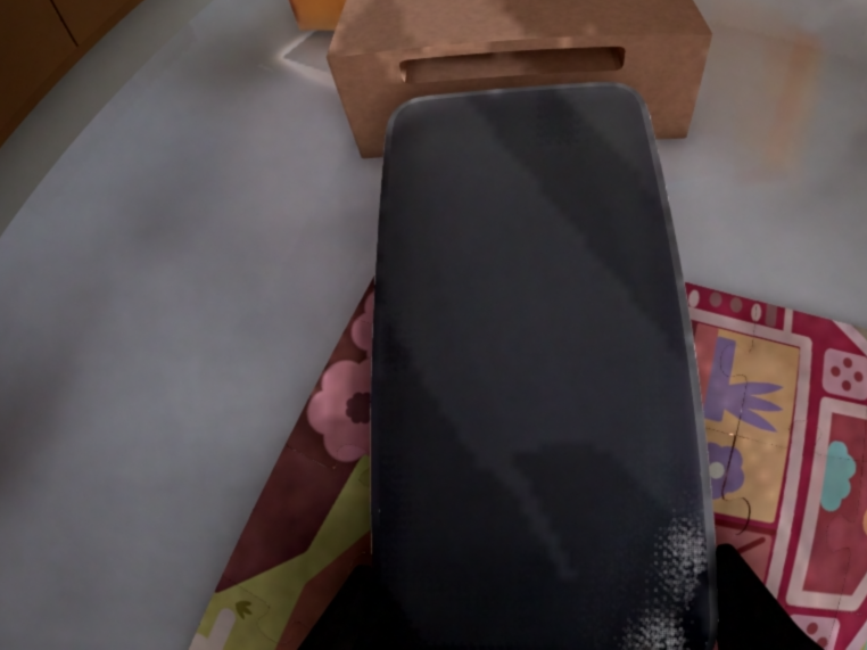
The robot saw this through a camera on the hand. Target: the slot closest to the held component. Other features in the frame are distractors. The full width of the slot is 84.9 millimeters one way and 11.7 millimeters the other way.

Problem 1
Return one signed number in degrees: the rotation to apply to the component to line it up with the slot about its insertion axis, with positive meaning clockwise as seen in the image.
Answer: 2
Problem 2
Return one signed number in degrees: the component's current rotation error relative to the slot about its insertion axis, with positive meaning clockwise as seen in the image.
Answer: -2
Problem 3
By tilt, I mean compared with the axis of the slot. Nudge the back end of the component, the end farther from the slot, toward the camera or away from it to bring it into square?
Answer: Toward the camera
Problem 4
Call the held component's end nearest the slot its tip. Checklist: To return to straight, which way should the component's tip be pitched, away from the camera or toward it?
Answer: The tip should be pitched 10° away from the camera.
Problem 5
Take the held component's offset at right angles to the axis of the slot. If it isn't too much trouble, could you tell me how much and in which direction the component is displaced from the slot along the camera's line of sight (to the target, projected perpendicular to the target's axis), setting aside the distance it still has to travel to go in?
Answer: 6.5 mm toward the camera
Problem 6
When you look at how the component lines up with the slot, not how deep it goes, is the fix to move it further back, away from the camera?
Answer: Yes
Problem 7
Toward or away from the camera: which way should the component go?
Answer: Away from the camera
